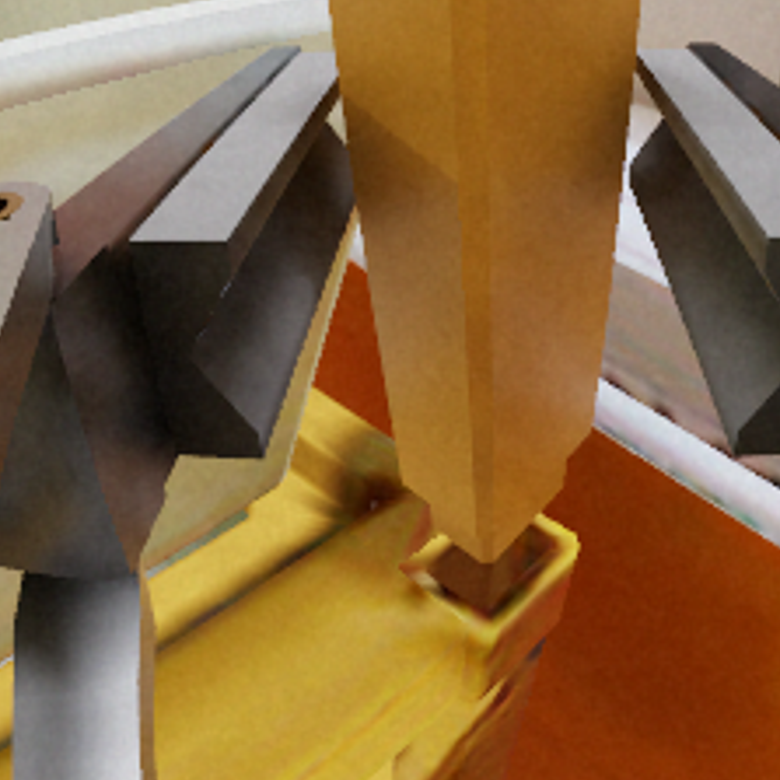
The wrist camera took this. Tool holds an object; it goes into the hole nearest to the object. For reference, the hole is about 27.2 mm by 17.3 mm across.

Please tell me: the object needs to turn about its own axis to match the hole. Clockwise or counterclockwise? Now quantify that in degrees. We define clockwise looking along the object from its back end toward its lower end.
Counterclockwise, 1°
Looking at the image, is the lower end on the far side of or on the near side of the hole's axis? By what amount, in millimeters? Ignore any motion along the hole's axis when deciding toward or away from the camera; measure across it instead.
Far side, 0.4 mm
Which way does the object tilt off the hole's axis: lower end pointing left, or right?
Right
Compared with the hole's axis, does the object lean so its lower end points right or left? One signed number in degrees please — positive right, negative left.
+5
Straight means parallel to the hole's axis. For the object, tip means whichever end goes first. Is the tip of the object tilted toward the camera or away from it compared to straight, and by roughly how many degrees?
Away from the camera, 17°
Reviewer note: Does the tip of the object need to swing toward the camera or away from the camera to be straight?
The tip needs to swing 17° toward the camera.
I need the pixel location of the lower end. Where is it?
(499, 501)
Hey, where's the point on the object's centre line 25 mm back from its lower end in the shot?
(498, 434)
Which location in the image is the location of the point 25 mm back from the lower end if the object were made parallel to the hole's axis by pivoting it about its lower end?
(514, 407)
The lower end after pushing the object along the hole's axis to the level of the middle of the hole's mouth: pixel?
(490, 554)
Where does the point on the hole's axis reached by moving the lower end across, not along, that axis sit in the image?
(498, 503)
